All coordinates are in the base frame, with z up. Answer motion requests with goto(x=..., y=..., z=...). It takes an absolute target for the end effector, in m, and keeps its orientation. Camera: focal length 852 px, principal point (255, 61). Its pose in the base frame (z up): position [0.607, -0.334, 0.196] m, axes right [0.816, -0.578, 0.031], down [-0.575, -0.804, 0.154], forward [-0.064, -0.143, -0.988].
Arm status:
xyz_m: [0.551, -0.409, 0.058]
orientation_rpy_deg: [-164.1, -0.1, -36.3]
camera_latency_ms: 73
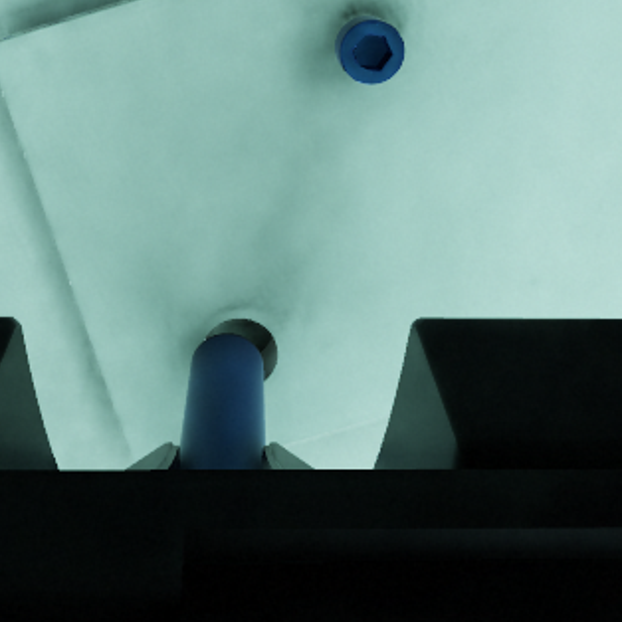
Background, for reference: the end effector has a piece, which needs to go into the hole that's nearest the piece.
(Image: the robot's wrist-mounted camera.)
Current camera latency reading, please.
73 ms
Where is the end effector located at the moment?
[0.551, -0.409, 0.058]
